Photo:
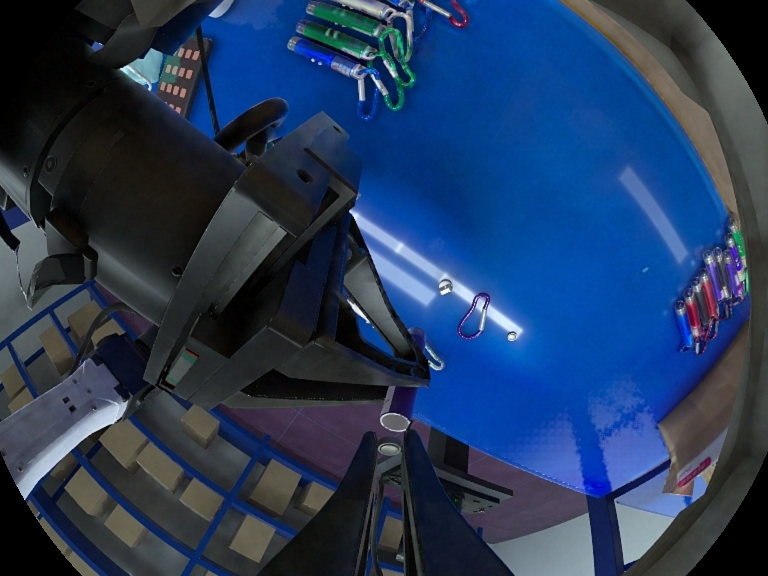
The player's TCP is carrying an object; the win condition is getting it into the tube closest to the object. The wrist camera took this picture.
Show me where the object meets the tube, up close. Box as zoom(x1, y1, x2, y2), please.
zoom(330, 370, 430, 470)
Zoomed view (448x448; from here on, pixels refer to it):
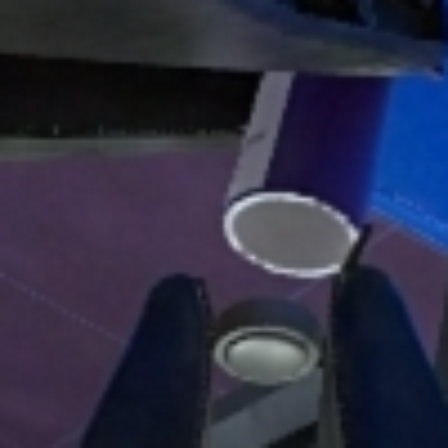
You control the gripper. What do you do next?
Tilt the object's tail end 10 deg left and 6 deg to the far side, pivoting on its leading end. Shift the object 2.3 mm to the far side. Then push it straight in.
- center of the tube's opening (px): (291, 235)
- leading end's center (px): (267, 326)
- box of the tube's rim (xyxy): [233, 198, 351, 270]
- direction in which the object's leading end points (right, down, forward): [0.04, -0.38, 0.92]
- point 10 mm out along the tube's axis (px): (267, 325)
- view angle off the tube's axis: 54 deg
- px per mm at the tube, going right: 11.3
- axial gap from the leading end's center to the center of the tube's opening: 11.5 mm
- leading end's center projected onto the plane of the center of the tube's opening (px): (296, 221)
